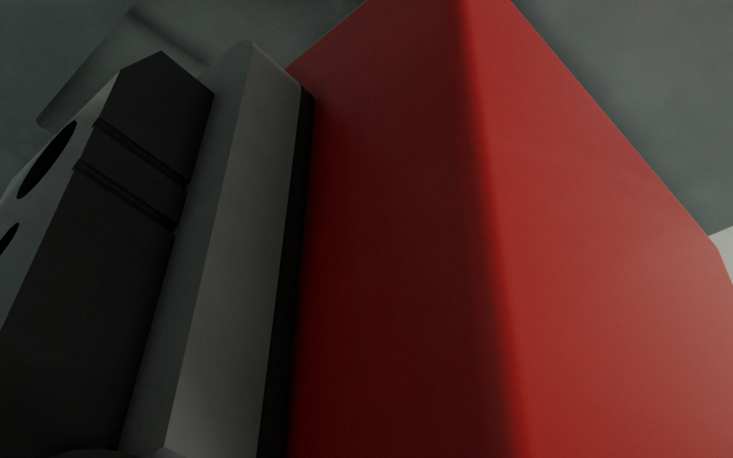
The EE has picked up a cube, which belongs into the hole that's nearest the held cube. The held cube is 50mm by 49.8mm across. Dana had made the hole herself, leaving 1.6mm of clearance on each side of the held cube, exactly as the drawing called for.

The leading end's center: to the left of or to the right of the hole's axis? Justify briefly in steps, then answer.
Leading end at [412, 229], hole at [307, 122]
Gap along the axis ≈ 20.1 mm
Pushed straight in, it lands at [410, 103]
Its miss has a component of 102.5 px right
Scale that way ≈ 7.56 px/mm
Offset = 102.5 / 7.56 = 13.6 mm
=> Right

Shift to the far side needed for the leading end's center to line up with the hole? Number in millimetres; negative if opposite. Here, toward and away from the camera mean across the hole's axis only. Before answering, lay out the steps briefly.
Leading end at [412, 229], hole at [307, 122]
Gap along the axis ≈ 20.1 mm
Pushed straight in, it lands at [410, 103]
Its miss has a component of 22.8 px to the near side
Scale that way ≈ 5.34 px/mm
Offset = 22.8 / 5.34 = 4.3 mm
=> 4.3

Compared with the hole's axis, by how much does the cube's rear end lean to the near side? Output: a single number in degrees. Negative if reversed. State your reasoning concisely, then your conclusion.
Leading end at [412, 229]
20 mm back along its center line: [416, 379]
If it were straight, that would be at [416, 394]
The difference has a component of 13.4 px to the near side
At about 4.27 px/mm, that's 13.4 / 4.27 = 3.1 mm
Its rear end leans asin(3.1 / 20) = 9° that way, so its leading end points to the far side
=> 9

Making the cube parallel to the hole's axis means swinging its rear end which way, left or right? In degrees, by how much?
Right, 1 deg

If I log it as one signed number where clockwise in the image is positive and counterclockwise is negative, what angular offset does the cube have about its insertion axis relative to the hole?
4°

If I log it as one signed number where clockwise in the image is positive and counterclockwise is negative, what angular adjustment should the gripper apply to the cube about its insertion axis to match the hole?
-4°
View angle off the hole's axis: 47 deg
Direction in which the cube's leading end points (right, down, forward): [0.03, -0.71, 0.70]
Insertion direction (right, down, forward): [0.02, -0.81, 0.58]
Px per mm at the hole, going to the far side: 5.2
